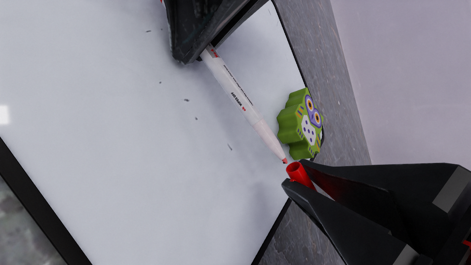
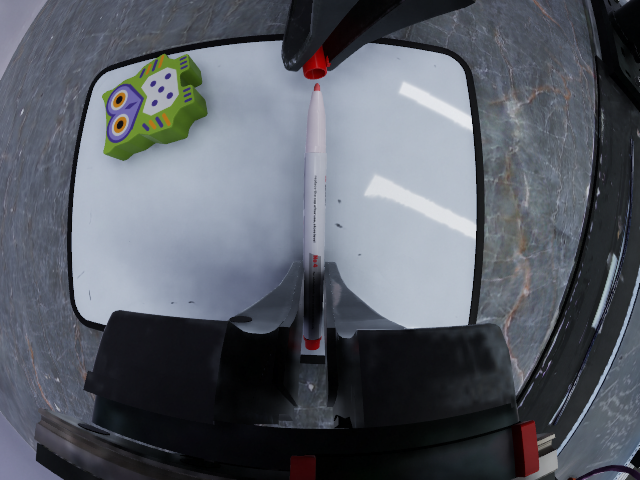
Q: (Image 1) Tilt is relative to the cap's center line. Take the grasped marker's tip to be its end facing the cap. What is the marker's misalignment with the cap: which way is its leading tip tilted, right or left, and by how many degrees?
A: Right, 5 degrees

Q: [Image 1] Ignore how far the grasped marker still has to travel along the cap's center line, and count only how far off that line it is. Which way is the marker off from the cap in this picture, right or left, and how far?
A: Left, 2.4 mm

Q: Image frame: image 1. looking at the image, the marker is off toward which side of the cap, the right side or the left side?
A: the left side

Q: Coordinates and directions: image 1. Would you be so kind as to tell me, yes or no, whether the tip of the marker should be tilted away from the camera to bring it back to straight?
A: Yes

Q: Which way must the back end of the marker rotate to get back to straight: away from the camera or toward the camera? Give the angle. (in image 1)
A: Toward the camera, 16°

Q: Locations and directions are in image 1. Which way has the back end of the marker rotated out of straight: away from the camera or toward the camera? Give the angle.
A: Away from the camera, 16°

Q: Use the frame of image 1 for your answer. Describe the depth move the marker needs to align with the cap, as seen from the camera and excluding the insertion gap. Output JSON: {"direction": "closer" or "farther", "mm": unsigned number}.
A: {"direction": "closer", "mm": 1.4}
